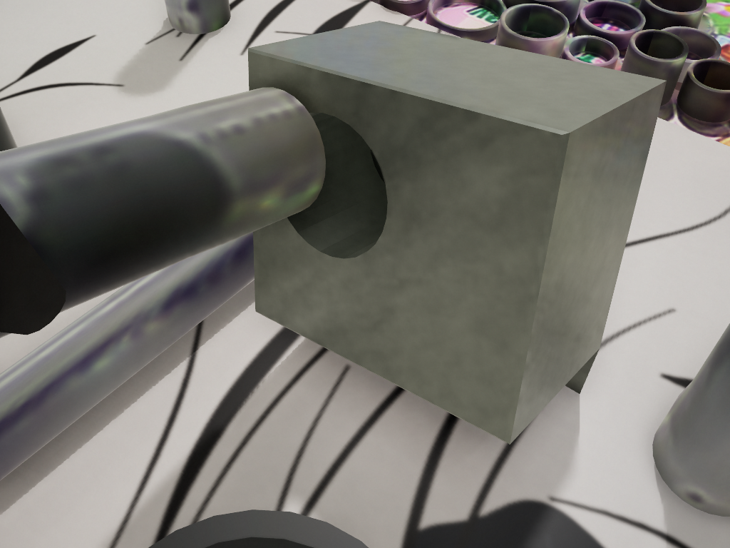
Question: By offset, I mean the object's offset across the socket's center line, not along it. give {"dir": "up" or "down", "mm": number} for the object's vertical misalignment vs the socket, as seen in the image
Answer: {"dir": "up", "mm": 11}
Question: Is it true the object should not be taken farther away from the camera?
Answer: Yes
